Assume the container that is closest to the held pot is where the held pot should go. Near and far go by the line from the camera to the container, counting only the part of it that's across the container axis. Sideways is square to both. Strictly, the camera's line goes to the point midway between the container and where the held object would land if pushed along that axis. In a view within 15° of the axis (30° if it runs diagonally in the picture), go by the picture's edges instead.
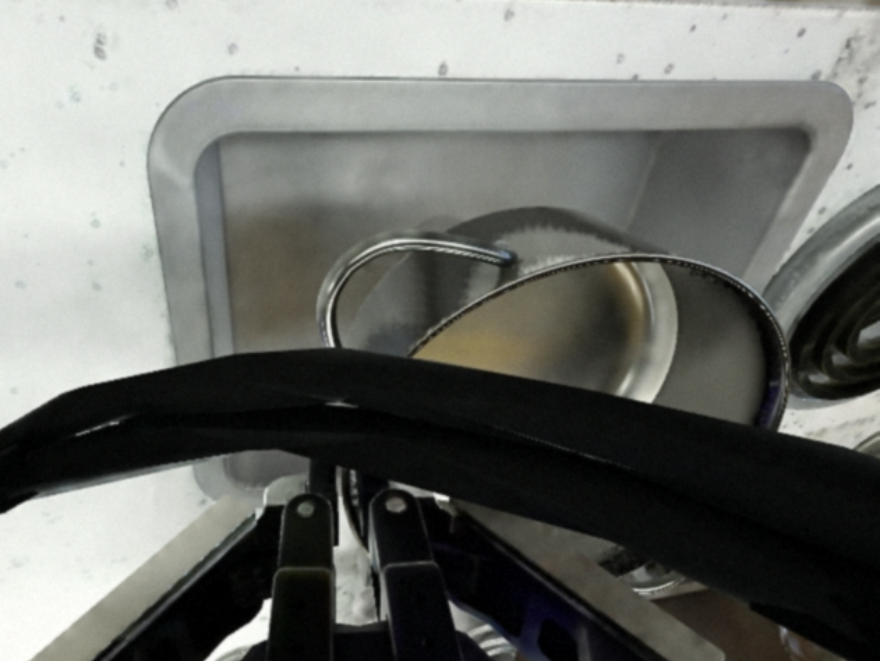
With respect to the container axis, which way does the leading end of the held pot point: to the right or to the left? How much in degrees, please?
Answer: right, 0.7°
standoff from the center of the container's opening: 24.5 mm

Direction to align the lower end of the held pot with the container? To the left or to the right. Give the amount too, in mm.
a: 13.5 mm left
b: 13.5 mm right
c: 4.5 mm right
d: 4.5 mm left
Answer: c

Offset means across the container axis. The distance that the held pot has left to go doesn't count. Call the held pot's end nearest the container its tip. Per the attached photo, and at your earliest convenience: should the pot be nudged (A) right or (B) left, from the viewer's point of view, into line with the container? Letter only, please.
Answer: A
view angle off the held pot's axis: 37.6°
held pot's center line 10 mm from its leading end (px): (504, 371)
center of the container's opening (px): (491, 331)
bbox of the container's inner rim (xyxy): [187, 125, 826, 493]

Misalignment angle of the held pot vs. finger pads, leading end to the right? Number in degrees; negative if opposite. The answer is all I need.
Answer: -4.3
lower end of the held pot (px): (495, 356)
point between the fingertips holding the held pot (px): (344, 431)

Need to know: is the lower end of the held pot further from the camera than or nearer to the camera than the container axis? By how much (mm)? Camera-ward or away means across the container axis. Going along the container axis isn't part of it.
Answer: nearer, 11.4 mm

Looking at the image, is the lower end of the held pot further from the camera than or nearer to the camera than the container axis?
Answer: nearer

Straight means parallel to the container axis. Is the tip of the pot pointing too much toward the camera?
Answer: No

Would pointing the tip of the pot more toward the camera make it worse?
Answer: No
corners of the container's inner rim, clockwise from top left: (187, 133), (826, 125), (655, 437), (227, 493)
